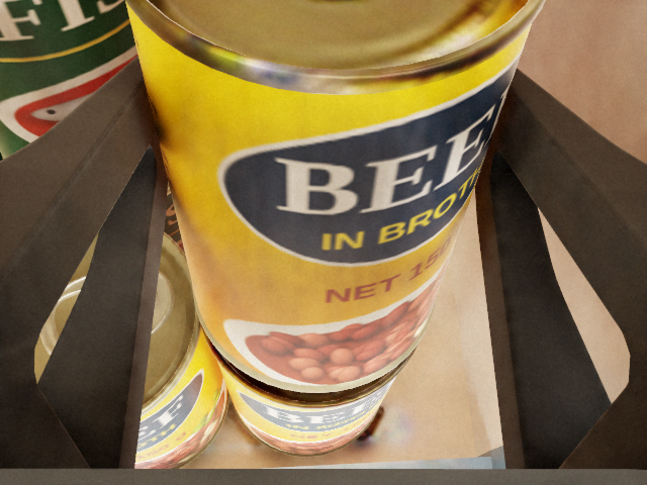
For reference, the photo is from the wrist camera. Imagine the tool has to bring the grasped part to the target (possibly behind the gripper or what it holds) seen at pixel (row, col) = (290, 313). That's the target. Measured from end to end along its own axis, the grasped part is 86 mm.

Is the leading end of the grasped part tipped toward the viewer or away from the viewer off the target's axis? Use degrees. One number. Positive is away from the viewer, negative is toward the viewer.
-9
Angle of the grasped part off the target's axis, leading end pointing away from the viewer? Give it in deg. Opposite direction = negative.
-9
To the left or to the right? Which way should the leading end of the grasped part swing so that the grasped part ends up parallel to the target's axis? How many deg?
1 degree left
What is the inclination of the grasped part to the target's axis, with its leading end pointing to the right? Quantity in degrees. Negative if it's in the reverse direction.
1
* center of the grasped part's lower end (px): (315, 278)
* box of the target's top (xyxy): [197, 187, 427, 407]
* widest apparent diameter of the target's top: 232 px
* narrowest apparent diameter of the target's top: 219 px
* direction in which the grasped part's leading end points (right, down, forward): [-0.04, 0.54, 0.84]
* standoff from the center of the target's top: 8.3 mm
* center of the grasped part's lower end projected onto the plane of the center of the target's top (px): (314, 291)
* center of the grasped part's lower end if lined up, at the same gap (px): (314, 277)
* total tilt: 9 degrees
